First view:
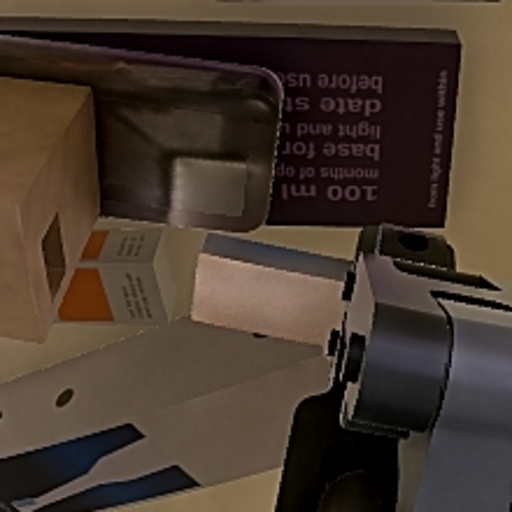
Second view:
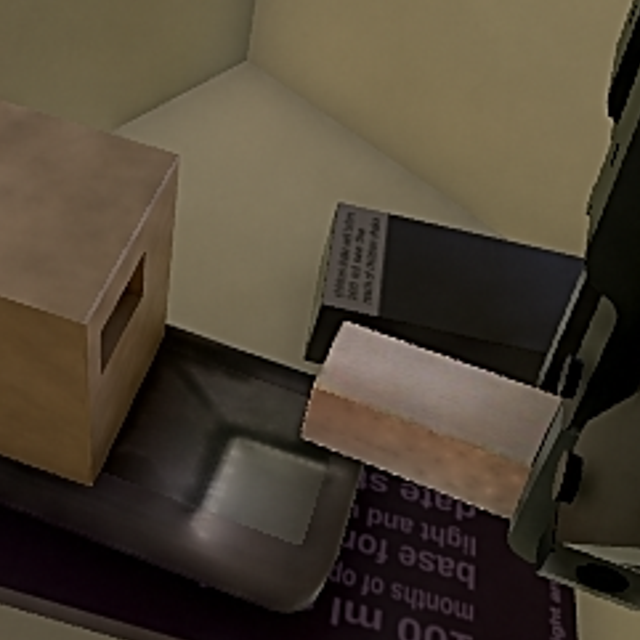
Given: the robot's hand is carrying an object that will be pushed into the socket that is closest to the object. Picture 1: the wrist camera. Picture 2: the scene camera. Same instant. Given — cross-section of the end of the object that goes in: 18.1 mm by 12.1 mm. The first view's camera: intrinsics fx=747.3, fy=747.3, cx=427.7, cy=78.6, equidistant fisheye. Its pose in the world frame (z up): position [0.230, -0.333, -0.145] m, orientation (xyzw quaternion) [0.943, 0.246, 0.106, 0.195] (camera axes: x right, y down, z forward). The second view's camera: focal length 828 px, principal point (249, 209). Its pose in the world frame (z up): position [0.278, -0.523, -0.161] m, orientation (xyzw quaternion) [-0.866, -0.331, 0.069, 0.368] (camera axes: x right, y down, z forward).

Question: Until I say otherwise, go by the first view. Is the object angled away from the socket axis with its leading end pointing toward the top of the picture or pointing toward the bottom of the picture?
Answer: up
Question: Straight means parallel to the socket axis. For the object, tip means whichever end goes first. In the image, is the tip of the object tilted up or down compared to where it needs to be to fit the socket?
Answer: up
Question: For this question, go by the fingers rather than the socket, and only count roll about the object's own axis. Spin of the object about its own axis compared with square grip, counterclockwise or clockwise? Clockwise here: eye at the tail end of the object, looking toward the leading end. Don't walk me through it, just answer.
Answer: clockwise
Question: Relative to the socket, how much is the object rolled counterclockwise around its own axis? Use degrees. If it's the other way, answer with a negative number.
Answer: -12
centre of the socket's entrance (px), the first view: (54, 257)
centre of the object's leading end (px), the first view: (198, 275)
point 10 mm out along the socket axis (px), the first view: (93, 263)
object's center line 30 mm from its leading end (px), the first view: (325, 300)
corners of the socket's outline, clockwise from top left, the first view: (57, 209), (66, 270), (52, 304), (40, 242)
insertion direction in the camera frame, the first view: [-0.98, -0.09, -0.16]
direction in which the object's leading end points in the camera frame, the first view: [-0.97, -0.21, -0.14]
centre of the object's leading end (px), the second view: (322, 376)
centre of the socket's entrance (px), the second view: (123, 312)
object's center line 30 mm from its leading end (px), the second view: (500, 444)
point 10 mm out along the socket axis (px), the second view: (177, 330)
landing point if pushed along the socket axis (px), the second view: (123, 310)
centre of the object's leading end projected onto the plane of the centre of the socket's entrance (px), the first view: (54, 257)
